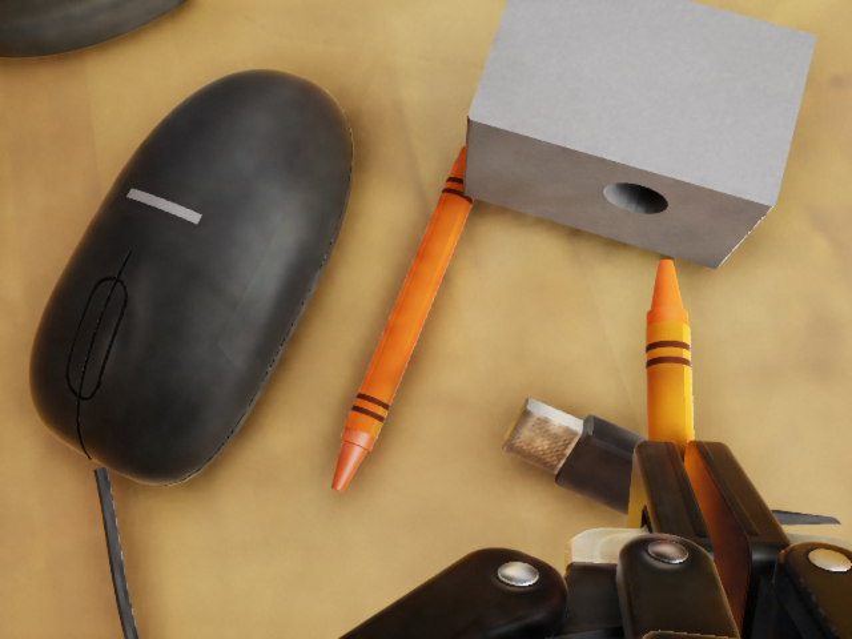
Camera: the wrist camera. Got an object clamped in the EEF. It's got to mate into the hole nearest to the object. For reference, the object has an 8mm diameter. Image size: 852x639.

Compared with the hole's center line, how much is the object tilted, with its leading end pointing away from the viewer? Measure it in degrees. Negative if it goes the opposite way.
5
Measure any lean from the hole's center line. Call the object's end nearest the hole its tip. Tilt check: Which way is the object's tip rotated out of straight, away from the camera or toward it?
The tip is rotated 5° away from the camera.
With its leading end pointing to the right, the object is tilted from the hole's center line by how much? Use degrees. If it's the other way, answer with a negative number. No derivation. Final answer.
-15
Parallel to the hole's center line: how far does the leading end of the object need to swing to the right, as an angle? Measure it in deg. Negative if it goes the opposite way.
15
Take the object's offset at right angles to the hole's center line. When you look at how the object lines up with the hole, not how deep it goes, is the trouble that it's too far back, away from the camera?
No
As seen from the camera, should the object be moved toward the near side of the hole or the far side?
far
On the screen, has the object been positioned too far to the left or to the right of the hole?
It has been positioned too far to the right.
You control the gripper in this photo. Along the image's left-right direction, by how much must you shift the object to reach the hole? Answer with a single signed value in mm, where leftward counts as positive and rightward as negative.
+9 mm
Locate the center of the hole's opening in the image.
[635, 198]
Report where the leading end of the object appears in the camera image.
[665, 260]
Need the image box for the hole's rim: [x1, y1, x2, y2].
[603, 182, 668, 213]
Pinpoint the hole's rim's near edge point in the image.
[638, 184]
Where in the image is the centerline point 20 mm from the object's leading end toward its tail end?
[668, 359]
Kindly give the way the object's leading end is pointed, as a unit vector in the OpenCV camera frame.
[0.07, -0.93, 0.37]
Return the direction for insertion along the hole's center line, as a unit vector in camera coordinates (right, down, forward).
[0.31, -0.92, 0.25]
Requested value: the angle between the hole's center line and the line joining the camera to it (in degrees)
65
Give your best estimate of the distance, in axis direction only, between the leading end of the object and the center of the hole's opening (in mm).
12
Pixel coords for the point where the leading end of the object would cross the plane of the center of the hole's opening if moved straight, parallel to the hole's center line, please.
[680, 206]
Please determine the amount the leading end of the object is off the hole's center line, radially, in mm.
9
